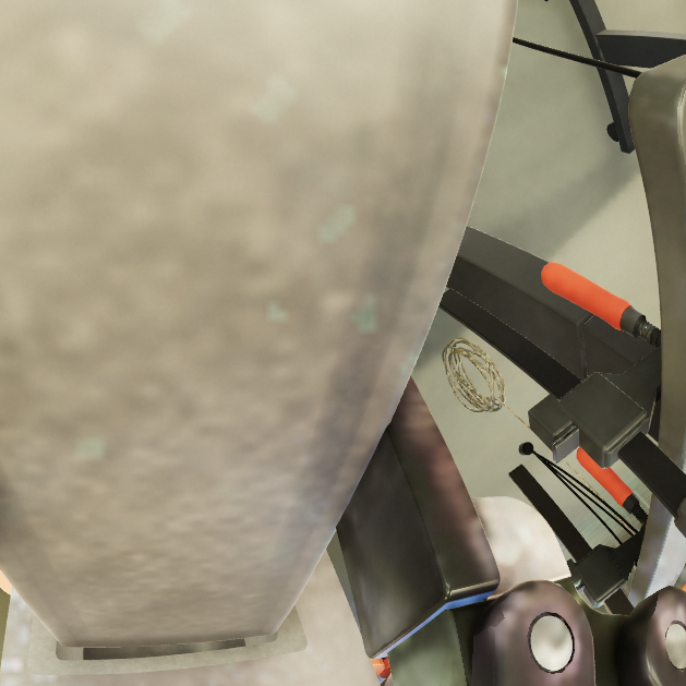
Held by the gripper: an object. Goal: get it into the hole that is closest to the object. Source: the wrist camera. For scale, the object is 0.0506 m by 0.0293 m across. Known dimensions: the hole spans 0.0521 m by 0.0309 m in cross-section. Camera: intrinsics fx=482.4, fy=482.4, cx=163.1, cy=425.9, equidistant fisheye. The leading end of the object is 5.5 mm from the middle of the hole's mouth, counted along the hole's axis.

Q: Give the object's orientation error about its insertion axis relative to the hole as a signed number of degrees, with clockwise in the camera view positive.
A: 2°
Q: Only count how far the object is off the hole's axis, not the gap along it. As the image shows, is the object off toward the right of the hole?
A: Yes
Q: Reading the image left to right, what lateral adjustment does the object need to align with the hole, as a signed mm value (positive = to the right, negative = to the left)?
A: -0.7 mm
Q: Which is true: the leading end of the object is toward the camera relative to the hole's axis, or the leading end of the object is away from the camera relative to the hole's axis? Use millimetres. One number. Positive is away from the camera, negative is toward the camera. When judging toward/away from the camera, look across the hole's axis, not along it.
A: 0.0
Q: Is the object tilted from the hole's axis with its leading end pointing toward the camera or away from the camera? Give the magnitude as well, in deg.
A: Away, 15 deg
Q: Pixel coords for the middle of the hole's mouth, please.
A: (162, 602)
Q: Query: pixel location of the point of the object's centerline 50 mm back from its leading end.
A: (156, 466)
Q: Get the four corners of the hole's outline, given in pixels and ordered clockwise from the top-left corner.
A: (62, 561), (252, 545), (279, 641), (55, 661)
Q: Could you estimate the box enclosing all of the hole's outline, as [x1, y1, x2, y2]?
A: [55, 545, 279, 661]
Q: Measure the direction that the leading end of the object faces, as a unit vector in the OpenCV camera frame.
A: [0.03, 0.65, 0.76]
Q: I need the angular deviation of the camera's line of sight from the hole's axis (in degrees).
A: 35 deg
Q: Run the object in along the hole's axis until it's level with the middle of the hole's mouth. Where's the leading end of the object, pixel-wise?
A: (165, 601)
